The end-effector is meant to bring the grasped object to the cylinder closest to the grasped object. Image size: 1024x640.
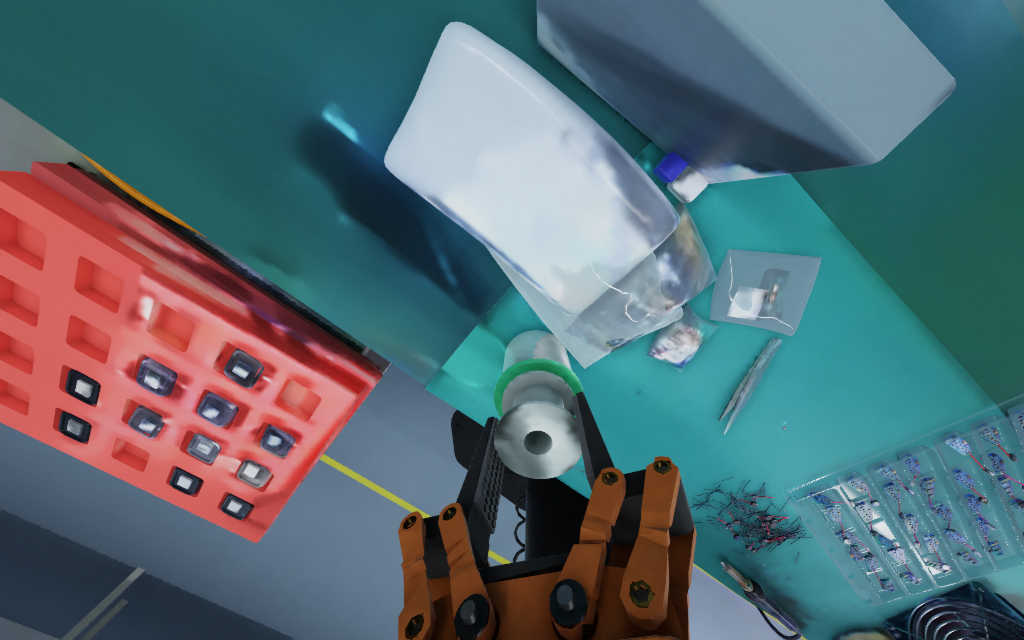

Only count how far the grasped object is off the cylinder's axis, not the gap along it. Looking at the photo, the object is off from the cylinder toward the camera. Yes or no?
Yes
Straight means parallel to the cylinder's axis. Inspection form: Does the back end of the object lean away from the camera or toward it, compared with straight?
The back end leans 6° toward the camera.
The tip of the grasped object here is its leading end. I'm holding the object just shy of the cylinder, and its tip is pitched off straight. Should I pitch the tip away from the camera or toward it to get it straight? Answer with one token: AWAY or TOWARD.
TOWARD
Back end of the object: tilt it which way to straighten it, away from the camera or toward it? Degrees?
Away from the camera, 6°
